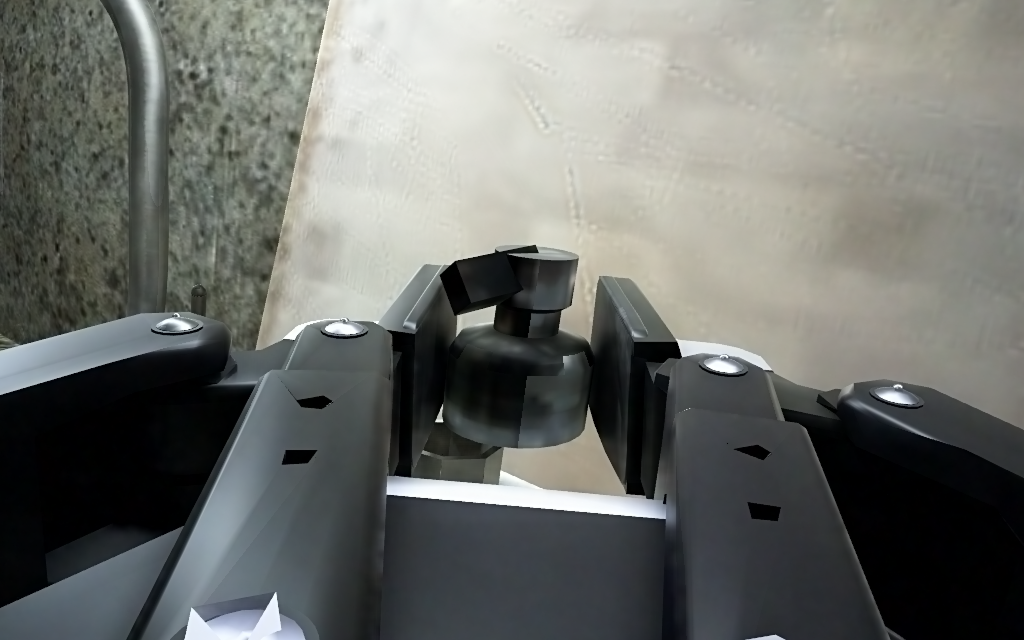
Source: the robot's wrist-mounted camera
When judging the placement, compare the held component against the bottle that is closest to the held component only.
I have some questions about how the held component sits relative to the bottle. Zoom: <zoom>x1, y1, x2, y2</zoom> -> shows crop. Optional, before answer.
<zoom>280, 180, 680, 580</zoom>
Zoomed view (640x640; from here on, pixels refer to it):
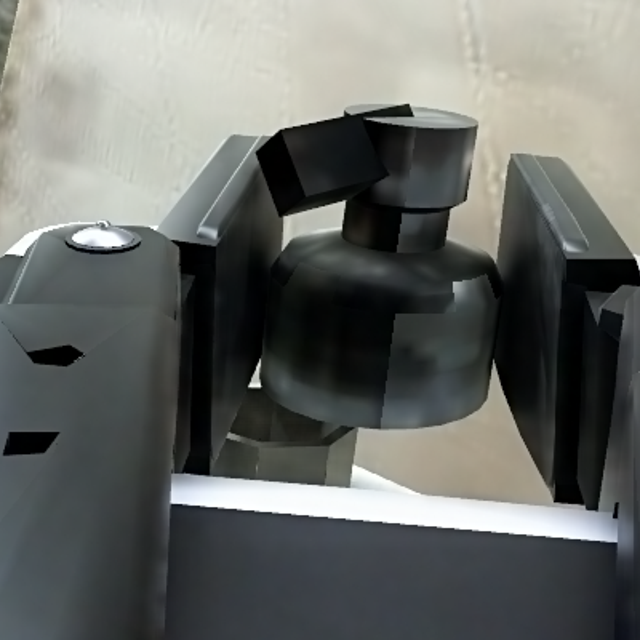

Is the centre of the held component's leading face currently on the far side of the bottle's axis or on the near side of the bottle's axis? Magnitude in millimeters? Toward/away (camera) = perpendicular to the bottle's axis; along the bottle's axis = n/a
Far side, 0.1 mm

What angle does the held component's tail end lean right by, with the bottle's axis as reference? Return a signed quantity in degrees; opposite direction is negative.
0

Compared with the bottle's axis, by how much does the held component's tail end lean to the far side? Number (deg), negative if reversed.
-2

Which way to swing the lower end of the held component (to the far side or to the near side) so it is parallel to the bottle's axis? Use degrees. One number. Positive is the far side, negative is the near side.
-2

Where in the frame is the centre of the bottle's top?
[269, 412]

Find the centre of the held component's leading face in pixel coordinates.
[374, 386]

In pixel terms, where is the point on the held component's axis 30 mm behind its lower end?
[410, 118]

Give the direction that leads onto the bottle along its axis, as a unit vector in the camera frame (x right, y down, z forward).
[-0.13, 0.97, 0.20]

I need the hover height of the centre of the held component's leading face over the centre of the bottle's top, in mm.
4.5 mm

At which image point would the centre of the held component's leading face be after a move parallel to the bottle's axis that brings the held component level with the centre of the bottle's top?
[368, 425]

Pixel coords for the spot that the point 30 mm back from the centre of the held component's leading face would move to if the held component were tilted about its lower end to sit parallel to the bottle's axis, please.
[412, 116]

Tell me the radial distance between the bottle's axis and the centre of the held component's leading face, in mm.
11.1 mm
